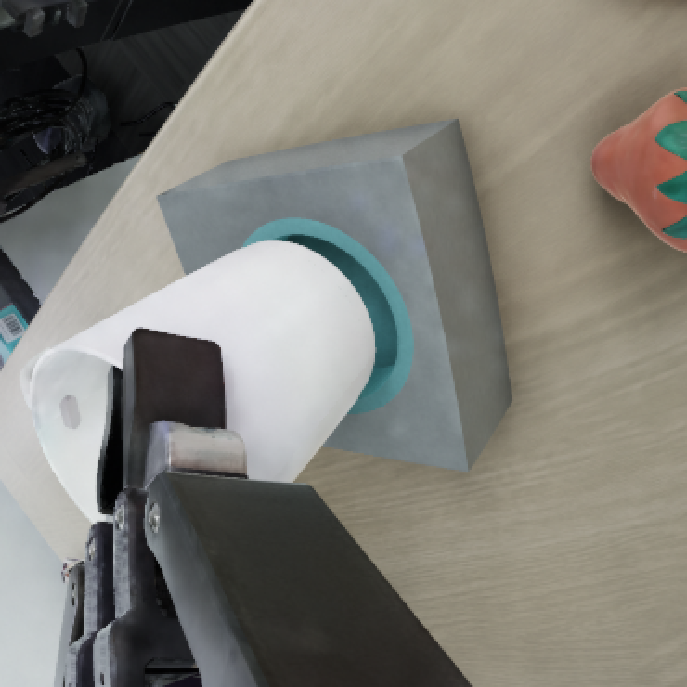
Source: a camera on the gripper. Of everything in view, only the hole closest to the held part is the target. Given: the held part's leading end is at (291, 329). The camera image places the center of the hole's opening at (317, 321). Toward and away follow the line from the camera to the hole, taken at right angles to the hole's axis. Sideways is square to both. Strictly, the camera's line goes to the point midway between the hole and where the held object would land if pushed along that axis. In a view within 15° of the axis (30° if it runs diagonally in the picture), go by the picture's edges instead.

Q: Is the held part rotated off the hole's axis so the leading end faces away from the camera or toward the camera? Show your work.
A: Leading end at (291, 329)
30 mm back along its center line: (241, 372)
If it were straight, that would be at (236, 374)
The difference has a component of 4.9 px toward the camera
At about 1.87 px/mm, that's 4.9 / 1.87 = 2.6 mm
Its rear end leans asin(2.6 / 30) = 5° that way, so its leading end points away from the camera
Answer: away
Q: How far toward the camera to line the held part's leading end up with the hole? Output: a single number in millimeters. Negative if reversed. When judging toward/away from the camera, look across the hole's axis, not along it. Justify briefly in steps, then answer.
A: Leading end at (291, 329), hole at (317, 321)
Gap along the axis ≈ 19.0 mm
Pushed straight in, it lands at (322, 303)
Its miss has a component of 15.4 px toward the camera
Scale that way ≈ 1.91 px/mm
Offset = 15.4 / 1.91 = 8.1 mm
Answer: -8.1
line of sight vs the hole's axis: 46 deg
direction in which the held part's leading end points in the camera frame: [0.63, -0.43, 0.65]
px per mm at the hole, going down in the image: 2.7
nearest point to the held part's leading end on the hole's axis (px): (287, 347)
